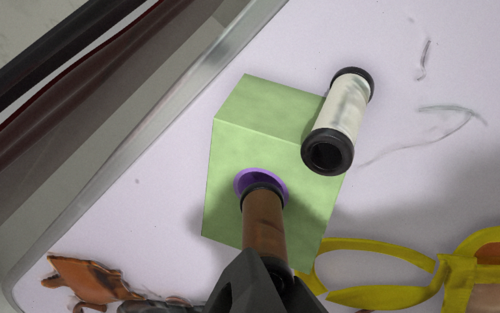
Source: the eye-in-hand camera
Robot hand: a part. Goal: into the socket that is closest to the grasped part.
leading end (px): (261, 200)
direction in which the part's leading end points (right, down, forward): [-0.01, -0.42, 0.91]
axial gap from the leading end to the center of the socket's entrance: 5.3 mm
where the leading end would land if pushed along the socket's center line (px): (265, 192)
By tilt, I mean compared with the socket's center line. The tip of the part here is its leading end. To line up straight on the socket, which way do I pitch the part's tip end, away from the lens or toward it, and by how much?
Toward the lens, 19°
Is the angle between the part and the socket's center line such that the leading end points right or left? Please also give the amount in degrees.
left, 14°
